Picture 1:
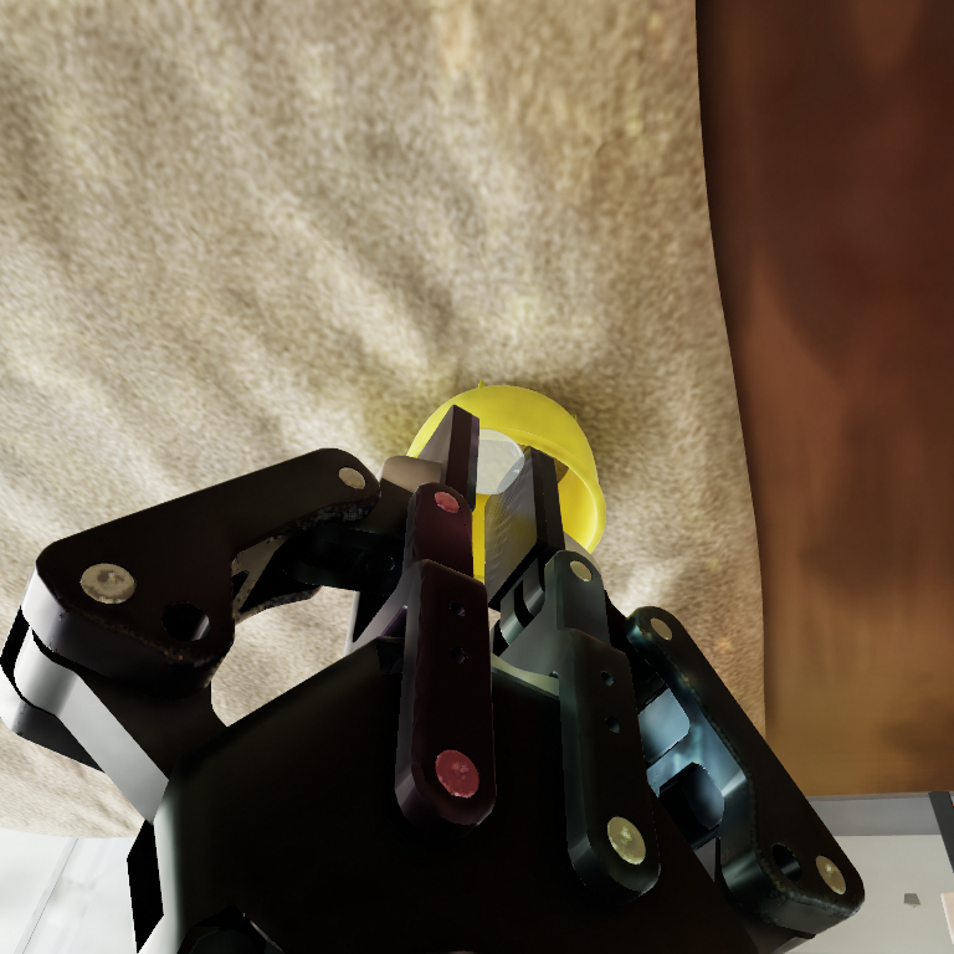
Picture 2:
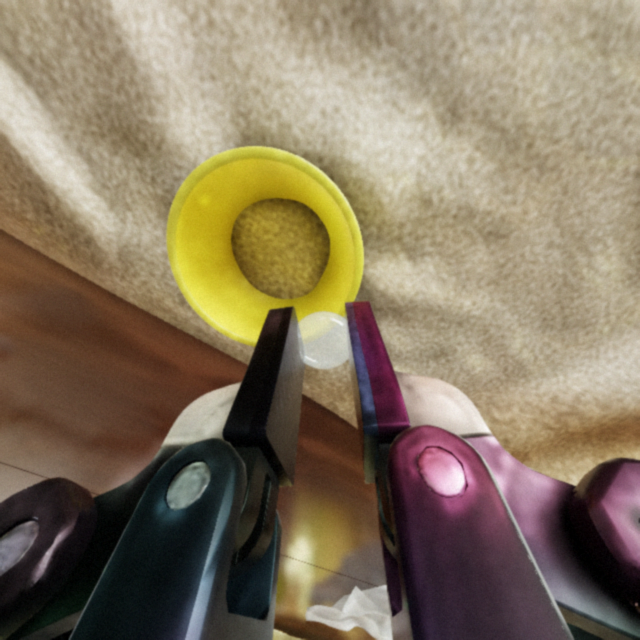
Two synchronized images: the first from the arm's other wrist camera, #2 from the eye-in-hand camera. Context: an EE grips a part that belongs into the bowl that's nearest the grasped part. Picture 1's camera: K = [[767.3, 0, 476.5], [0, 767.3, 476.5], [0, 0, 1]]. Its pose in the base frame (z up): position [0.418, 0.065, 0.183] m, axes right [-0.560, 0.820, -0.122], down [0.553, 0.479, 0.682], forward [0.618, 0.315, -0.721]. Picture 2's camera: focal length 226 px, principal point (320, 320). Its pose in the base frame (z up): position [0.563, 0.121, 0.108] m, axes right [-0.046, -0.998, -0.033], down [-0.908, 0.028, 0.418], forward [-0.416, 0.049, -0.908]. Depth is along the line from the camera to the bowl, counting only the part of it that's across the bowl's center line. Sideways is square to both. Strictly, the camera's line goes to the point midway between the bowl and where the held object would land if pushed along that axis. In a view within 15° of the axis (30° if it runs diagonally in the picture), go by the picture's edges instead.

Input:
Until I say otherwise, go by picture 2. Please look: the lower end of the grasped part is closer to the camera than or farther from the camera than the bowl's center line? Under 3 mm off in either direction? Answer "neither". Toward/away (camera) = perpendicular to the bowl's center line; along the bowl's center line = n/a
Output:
Farther

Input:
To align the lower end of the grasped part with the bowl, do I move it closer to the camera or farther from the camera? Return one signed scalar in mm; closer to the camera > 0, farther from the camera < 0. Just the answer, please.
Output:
12.3

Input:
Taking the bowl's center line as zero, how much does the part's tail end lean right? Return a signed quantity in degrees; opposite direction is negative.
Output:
1
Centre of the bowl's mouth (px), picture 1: (495, 516)
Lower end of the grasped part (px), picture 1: (487, 454)
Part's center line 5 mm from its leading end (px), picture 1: (484, 467)
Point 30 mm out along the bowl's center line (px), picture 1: (482, 605)
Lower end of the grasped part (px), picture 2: (323, 335)
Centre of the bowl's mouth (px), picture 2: (264, 266)
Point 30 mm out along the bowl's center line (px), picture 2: (223, 299)
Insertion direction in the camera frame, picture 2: [0.03, -0.42, 0.91]
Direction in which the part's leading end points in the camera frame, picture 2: [0.02, -0.43, 0.90]
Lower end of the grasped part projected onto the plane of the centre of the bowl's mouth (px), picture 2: (323, 328)
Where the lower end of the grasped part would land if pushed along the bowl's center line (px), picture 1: (489, 440)

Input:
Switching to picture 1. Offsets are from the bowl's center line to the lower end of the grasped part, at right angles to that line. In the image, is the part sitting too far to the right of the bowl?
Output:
No

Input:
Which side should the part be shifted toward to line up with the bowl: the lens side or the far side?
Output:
the far side

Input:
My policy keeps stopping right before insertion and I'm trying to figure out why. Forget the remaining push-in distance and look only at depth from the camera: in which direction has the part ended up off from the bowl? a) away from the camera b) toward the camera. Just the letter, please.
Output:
b

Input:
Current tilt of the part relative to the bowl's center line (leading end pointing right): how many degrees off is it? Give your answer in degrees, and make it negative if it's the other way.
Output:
0
